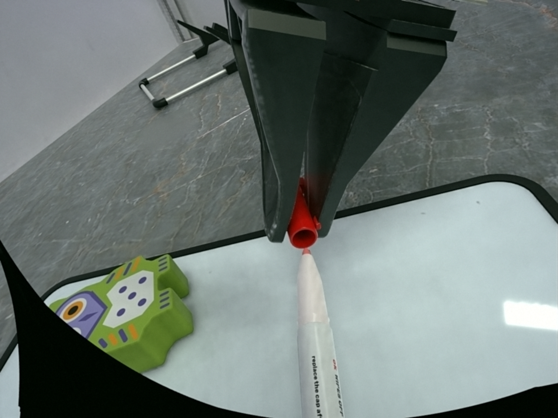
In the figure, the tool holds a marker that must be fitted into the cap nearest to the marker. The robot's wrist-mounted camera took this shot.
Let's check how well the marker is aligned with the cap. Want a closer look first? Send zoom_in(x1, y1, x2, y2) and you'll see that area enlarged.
zoom_in(220, 210, 350, 340)
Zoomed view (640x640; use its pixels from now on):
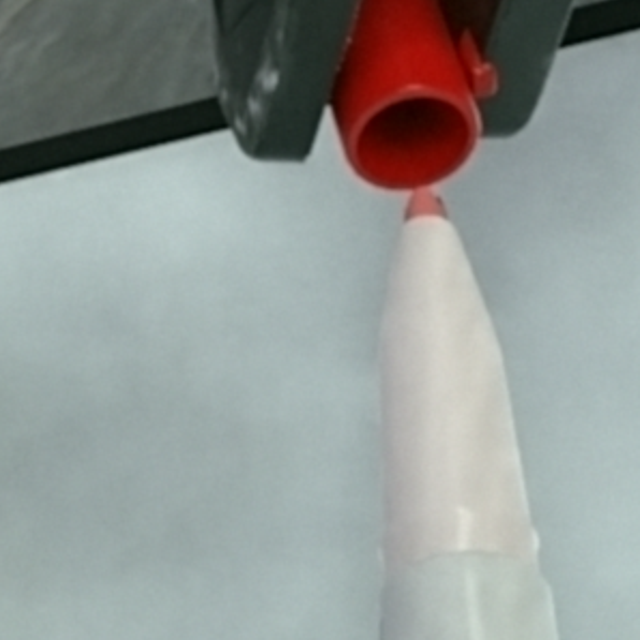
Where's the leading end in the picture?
[422, 191]
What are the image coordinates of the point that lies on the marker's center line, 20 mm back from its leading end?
[446, 419]
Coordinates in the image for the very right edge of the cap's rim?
[468, 123]
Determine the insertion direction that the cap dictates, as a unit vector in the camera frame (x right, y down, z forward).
[-0.17, -0.59, 0.79]
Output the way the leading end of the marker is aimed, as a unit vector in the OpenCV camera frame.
[-0.02, -0.64, 0.77]
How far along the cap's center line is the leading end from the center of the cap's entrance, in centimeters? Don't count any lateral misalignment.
0.74 cm
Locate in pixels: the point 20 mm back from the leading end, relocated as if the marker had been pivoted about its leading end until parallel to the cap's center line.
[493, 405]
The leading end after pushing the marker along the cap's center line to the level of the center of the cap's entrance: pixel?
[400, 124]
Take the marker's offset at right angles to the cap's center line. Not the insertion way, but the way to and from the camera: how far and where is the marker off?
2.0 mm too close to the camera
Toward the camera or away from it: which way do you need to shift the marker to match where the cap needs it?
Away
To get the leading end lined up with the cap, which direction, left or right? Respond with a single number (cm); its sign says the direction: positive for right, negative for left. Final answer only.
0.05
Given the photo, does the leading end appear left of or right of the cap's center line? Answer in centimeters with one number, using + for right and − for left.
-0.05
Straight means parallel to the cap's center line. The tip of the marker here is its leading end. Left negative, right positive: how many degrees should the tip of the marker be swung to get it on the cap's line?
-8.9°
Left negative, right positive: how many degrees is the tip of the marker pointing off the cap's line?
8.9°
